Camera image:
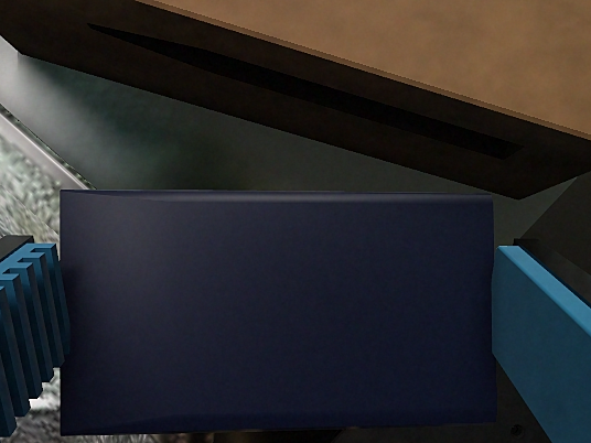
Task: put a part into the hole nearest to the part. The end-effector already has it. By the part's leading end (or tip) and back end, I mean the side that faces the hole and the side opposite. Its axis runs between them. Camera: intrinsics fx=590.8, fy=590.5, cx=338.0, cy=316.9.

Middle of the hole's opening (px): [308, 91]
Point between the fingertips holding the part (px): [282, 293]
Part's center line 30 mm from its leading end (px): [282, 390]
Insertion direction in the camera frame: [0.26, -0.97, -0.02]
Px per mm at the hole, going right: 6.6
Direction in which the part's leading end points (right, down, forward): [-0.01, -1.00, 0.02]
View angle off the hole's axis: 71.6°
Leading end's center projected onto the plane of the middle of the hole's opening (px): [307, 89]
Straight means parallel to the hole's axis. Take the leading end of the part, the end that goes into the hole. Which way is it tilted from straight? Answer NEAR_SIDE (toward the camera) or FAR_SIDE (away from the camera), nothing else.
FAR_SIDE
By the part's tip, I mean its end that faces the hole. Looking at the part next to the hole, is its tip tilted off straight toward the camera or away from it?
Its tip is tilted off away from the camera.
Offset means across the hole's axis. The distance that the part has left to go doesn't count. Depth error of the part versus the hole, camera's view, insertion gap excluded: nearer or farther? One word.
nearer
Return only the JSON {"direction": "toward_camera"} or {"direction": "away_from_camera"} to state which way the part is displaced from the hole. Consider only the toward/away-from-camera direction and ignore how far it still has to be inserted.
{"direction": "toward_camera"}
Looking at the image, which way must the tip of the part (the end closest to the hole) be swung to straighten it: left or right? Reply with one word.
right
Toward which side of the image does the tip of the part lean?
Left
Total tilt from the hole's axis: 15.9°
